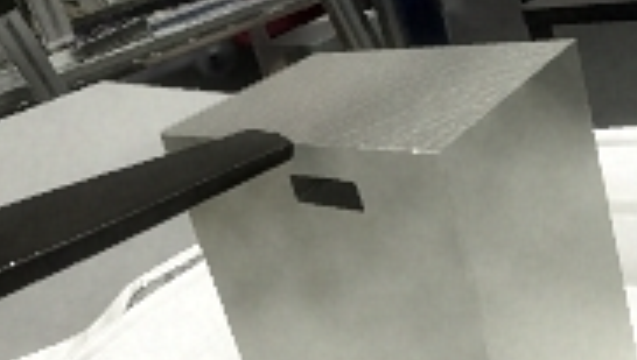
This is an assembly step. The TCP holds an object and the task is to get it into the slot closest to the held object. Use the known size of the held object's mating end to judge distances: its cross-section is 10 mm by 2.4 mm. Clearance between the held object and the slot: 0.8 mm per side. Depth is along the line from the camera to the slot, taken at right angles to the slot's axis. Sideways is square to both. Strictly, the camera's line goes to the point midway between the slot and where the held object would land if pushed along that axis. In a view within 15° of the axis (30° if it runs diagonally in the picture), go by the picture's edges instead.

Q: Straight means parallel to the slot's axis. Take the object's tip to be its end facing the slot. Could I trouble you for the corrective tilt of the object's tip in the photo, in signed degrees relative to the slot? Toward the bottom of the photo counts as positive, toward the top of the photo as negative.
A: -7.6°
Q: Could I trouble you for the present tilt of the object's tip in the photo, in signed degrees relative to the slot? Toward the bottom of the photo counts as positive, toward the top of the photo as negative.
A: +7.6°
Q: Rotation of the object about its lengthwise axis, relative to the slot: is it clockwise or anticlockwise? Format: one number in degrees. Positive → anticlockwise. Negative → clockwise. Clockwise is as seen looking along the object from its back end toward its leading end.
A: -10.2
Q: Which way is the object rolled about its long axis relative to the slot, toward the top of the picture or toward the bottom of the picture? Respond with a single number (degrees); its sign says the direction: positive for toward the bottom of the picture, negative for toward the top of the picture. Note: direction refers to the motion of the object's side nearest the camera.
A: 10.2
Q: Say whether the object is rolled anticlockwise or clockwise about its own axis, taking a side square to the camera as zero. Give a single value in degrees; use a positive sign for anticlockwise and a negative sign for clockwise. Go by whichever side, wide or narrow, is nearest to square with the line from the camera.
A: -26.6
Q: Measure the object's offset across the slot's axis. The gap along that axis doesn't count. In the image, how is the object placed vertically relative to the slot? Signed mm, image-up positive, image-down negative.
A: +8.2 mm
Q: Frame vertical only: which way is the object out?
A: Toward the top
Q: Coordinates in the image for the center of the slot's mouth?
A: (324, 192)
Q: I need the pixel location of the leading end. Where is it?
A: (279, 139)
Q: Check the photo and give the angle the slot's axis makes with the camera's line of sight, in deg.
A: 54.7 deg
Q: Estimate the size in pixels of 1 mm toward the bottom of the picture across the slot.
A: 8.4
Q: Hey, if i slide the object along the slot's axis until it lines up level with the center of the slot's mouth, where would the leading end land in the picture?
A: (293, 131)
